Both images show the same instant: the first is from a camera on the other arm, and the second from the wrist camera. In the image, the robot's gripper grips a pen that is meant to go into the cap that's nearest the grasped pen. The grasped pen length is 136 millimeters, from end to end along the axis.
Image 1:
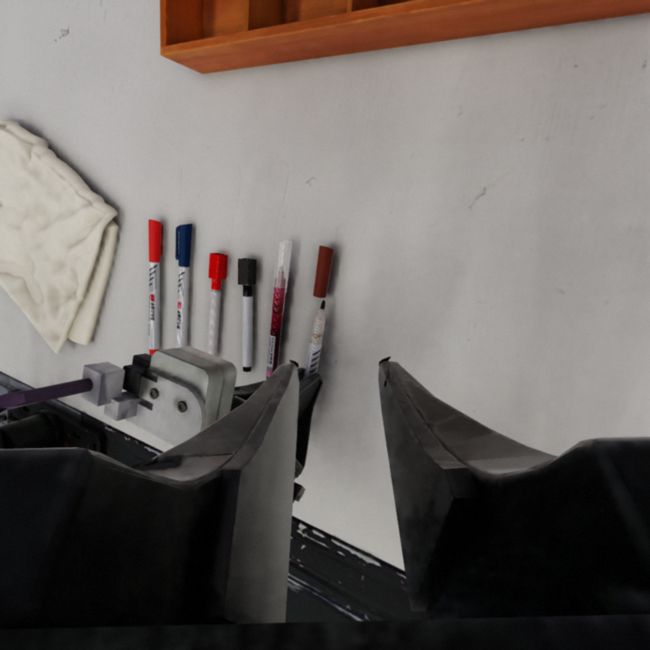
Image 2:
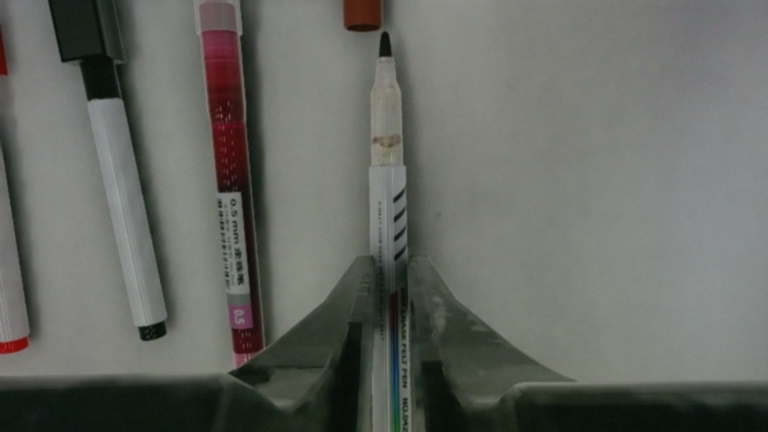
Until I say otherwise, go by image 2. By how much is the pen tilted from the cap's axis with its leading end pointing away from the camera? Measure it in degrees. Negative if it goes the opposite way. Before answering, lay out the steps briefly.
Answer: Leading end at x=385, y=31
50 mm back along its center line: x=388, y=214
If it were straight, that would be at x=388, y=213
The difference has a component of 1.9 px towards the camera
At about 0.5 px/mm, that's 1.9 / 0.5 = 3.8 mm
Its tail end leans asin(3.8 / 50) = 4° that way, so its leading end points away from the camera
So: 4

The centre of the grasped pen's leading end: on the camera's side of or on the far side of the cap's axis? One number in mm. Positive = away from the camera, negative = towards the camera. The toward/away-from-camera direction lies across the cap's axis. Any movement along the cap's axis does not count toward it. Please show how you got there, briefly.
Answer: Image 2: leading end at x=385, y=31, cap at x=363, y=28
Image 1: leading end at x=323, y=300, cap at x=319, y=296
Let g be the gap along the axis, d the offset away from image 2's camera, and s the offset to the right in image 2
s ≈ 6.0 mm
In image 2 it looks 0.9 mm out along the axis: 0.98 g + 0.2 d = 0.9
In image 1 it looks 4.0 mm across the axis (right is positive): 0.45 d + 0.89 s = 4.0
Solving: g = 1.5 mm, d = -3.0 mm
So: -3.0

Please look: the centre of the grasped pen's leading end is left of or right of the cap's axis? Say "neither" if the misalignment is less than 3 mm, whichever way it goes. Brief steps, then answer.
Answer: Leading end at x=385, y=31, cap at x=363, y=28
Gap along the axis ≈ 1.6 mm
Pushed straight in, it lands at x=384, y=25
Its miss has a component of 21.7 px right
Scale that way ≈ 3.65 px/mm
Offset = 21.7 / 3.65 = 5.9 mm
So: Right
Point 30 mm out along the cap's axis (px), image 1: x=314, y=330
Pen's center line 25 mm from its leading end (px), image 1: x=318, y=329
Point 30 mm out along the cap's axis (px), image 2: x=366, y=137
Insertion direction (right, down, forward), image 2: [-0.02, -0.99, -0.14]
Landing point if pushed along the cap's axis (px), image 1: x=324, y=298

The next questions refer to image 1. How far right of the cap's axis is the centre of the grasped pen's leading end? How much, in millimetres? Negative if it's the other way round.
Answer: 4.0

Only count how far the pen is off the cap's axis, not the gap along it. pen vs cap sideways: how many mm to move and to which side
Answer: 4.0 mm, left
